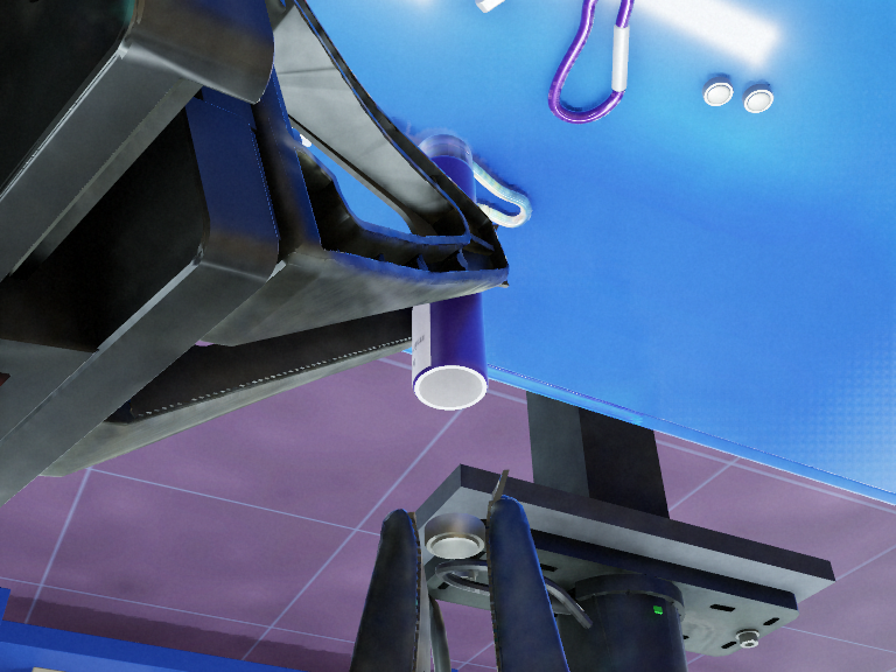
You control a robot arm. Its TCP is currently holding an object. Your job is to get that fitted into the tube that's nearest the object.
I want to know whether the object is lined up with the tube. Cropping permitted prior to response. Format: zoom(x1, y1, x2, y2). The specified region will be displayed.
zoom(270, 250, 640, 620)
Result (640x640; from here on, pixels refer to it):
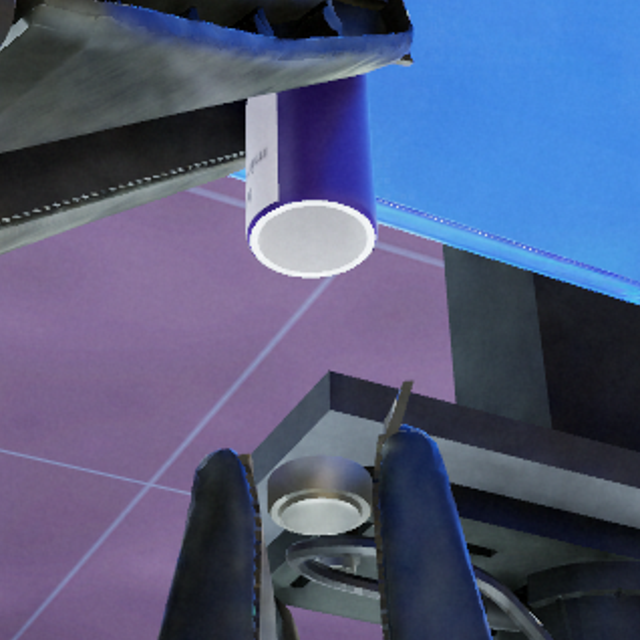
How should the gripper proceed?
Move the object 6.6 mm away from the viewer. Then guide it straight in.
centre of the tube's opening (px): (312,239)
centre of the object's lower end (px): (319,479)
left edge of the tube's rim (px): (257,240)
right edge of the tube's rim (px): (368,238)
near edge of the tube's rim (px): (312,204)
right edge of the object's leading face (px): (372,478)
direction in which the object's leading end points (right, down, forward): [-0.02, -0.77, 0.64]
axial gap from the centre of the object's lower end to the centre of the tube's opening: 29.9 mm
